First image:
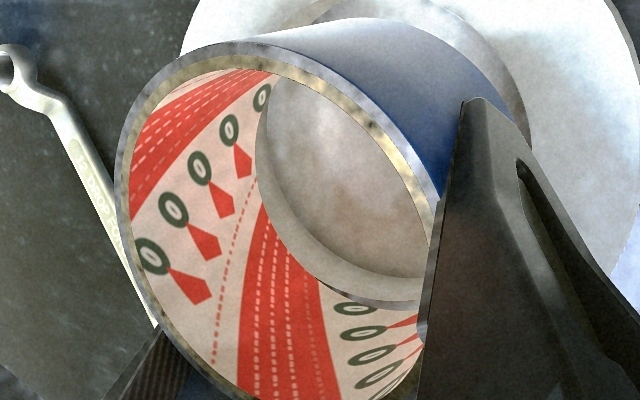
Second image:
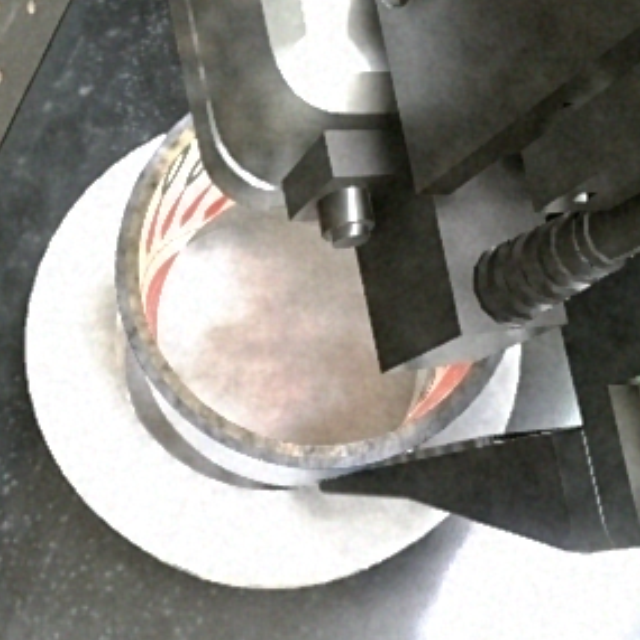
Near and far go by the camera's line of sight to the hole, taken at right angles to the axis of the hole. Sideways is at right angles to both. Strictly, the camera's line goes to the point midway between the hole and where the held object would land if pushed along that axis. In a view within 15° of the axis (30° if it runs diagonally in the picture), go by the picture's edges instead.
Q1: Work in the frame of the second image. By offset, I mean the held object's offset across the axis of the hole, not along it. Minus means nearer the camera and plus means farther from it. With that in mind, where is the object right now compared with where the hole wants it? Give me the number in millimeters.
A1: +1 mm

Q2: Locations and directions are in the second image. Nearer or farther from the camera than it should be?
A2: farther

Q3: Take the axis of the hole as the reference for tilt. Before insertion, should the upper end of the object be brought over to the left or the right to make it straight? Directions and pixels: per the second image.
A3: left

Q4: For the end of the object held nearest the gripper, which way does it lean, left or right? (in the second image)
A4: right

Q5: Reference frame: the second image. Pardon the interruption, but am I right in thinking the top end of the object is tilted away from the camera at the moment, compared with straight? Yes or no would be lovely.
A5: No

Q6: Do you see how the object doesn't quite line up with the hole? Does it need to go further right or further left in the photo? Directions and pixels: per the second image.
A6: It needs to go further left.
